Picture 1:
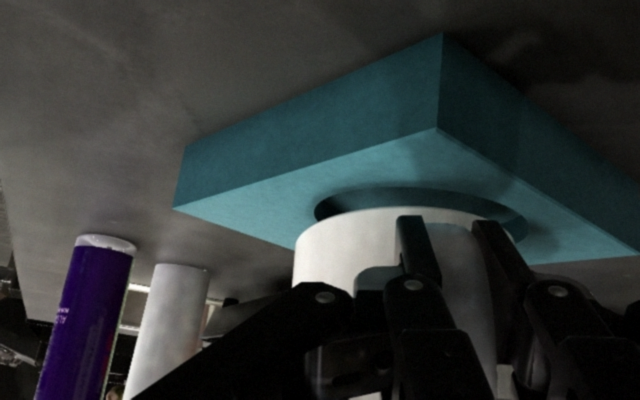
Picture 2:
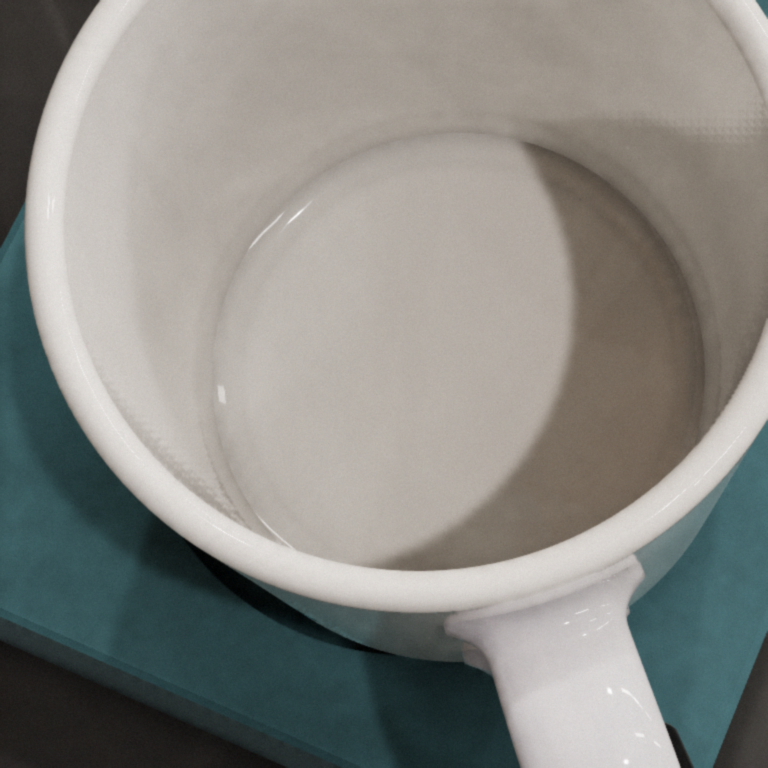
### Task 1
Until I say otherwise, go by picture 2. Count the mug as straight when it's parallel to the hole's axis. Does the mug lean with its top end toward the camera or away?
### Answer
toward
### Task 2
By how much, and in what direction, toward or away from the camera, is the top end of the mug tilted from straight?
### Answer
7° toward the camera
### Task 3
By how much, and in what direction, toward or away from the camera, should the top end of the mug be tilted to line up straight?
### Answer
7° away from the camera
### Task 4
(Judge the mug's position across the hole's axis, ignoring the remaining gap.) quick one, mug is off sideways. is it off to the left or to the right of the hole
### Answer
to the right
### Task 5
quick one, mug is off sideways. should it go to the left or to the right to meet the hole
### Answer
to the left
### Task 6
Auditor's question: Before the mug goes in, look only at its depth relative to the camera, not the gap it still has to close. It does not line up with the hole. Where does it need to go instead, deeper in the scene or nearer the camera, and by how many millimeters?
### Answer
Deeper in the scene, 3.9 mm
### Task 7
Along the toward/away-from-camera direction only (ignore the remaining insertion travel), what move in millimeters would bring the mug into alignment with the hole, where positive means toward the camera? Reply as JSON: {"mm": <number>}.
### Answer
{"mm": -3.9}
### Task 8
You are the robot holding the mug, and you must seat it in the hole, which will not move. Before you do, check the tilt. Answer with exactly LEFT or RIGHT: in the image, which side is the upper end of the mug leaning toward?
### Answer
LEFT
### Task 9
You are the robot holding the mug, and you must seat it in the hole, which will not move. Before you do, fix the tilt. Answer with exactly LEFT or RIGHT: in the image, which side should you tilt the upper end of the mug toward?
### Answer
RIGHT
